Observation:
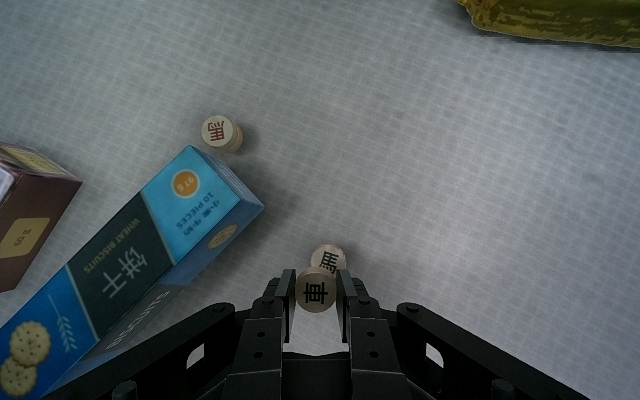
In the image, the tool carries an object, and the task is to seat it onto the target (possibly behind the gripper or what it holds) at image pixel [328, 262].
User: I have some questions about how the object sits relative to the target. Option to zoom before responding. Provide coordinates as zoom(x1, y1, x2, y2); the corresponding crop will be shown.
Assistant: zoom(270, 230, 380, 340)
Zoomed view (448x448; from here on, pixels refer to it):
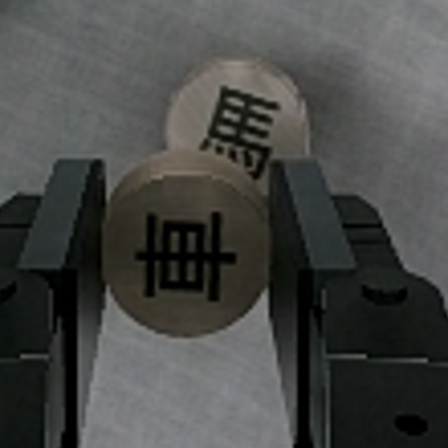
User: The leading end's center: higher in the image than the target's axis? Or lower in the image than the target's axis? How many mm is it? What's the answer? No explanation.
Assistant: 9.5 mm lower
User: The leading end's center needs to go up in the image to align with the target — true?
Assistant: Yes
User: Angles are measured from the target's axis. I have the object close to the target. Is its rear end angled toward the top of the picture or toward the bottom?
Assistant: Bottom
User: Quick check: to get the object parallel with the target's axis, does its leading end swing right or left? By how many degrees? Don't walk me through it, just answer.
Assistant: 4° right
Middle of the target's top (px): [236, 134]
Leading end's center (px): [186, 225]
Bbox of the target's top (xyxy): [164, 61, 308, 206]
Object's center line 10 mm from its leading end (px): [186, 255]
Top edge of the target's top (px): [236, 61]
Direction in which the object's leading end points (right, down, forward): [-0.01, -0.09, 1.00]
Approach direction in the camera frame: [0.05, 0.06, 1.00]
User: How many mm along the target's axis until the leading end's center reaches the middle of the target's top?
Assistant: Unclear from nearly end-on: roughly 10 to 29 mm. A look from the side would help.
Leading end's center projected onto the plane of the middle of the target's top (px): [196, 190]
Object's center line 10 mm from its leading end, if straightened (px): [182, 244]
